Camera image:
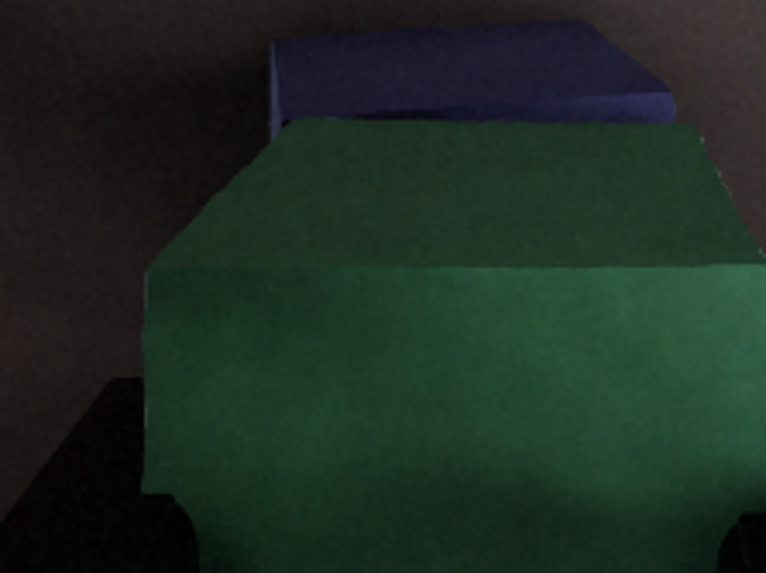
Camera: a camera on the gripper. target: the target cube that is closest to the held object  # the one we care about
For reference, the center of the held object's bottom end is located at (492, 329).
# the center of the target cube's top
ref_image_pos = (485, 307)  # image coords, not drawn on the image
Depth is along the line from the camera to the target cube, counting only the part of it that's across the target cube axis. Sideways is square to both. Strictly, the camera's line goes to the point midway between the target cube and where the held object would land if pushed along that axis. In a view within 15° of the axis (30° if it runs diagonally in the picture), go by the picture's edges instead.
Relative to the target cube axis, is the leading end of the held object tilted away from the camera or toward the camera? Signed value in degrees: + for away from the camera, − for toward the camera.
7

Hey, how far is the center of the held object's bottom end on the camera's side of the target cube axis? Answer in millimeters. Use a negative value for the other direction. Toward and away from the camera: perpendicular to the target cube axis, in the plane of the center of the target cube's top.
1

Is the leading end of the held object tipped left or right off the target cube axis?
Right

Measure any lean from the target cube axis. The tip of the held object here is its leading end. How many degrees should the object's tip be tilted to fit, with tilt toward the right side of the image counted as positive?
-12°
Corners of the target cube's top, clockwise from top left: (277, 113), (678, 89), (680, 488), (278, 540)
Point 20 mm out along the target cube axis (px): (512, 366)
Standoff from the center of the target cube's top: 9 mm
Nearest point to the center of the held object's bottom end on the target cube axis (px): (497, 332)
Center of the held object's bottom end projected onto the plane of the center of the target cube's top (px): (481, 304)
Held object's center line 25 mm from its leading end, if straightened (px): (530, 414)
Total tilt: 14°
